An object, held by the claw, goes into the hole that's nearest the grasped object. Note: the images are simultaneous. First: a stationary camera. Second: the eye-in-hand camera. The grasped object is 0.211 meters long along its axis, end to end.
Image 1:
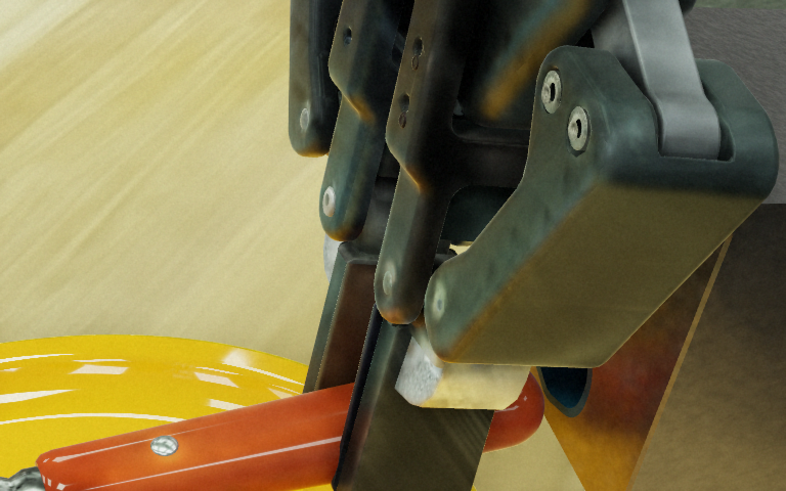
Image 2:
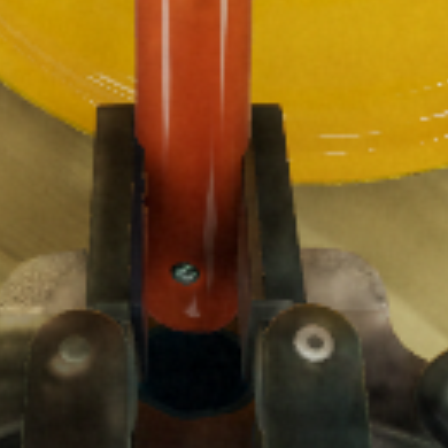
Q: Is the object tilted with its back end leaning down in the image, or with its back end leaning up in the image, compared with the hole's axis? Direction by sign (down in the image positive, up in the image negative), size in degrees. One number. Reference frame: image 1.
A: 7.9

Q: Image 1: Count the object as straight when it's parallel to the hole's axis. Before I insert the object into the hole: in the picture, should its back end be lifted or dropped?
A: Lifted

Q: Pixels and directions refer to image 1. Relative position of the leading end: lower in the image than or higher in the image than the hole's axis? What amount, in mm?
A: lower, 6.5 mm

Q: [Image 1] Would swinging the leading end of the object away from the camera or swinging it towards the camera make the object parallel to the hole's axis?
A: away

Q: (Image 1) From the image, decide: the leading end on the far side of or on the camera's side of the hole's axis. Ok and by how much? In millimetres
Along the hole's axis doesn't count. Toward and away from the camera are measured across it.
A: far side, 4.2 mm

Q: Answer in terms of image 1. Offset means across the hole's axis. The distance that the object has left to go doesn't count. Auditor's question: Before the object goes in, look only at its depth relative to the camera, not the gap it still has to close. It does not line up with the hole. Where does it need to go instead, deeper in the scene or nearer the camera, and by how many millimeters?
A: Nearer the camera, 4.2 mm
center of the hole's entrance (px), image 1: (560, 353)
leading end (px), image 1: (538, 392)
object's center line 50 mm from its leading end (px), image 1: (262, 450)
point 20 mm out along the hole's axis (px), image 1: (455, 359)
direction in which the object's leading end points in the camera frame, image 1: [0.94, -0.17, 0.30]
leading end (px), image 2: (192, 321)
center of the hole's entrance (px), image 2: (192, 368)
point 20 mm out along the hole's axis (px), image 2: (191, 297)
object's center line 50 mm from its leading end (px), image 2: (191, 66)
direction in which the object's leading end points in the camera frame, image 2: [-0.02, 0.78, 0.62]
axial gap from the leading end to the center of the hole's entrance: 2.6 mm
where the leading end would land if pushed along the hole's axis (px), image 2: (192, 329)
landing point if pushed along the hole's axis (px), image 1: (552, 392)
